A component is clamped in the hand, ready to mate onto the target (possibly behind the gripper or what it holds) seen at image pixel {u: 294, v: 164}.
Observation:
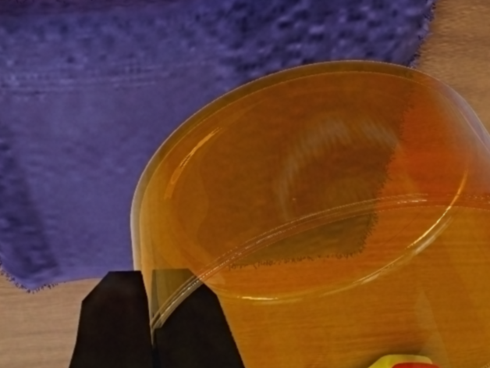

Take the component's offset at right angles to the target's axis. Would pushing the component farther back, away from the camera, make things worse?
Yes
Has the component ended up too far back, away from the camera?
Yes
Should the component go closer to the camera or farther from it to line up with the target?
Closer
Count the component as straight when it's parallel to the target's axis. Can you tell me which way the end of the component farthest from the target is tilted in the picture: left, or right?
Right
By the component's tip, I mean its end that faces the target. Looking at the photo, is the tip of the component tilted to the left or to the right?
To the left.
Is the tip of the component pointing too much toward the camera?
No
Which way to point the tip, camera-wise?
Toward the camera.
